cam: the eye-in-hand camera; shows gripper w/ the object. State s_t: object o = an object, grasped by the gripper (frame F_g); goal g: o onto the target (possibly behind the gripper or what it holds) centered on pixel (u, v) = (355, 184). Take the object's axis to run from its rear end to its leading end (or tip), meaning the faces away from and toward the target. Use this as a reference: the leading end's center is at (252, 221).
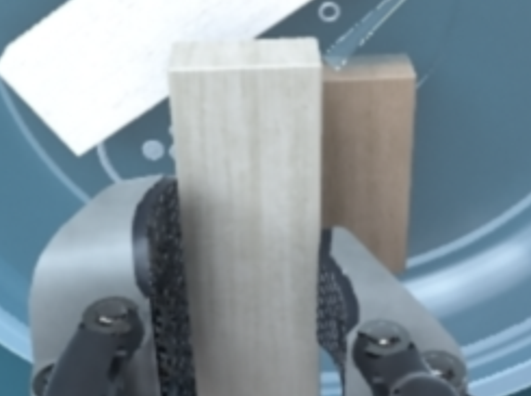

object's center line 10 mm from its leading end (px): (252, 246)
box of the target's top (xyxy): [295, 74, 419, 280]
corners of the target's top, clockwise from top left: (295, 79), (419, 74), (407, 275), (299, 280)
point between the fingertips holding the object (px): (252, 247)
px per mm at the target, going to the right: 3.9
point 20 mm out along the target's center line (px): (365, 228)
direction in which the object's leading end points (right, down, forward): [-0.03, -0.49, 0.87]
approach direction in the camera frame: [-0.04, -0.50, 0.87]
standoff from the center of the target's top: 21.2 mm
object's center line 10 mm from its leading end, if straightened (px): (252, 247)
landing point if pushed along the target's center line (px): (251, 175)
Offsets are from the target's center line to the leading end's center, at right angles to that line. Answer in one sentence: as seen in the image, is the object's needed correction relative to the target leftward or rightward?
Its needed correction is rightward.
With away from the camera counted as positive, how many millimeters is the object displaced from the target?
-6.6 mm
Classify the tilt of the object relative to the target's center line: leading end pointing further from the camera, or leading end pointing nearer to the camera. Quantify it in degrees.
1° further
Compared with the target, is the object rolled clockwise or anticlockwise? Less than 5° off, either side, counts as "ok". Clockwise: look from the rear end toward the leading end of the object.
ok
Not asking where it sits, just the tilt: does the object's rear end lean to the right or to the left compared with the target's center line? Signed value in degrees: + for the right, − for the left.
0
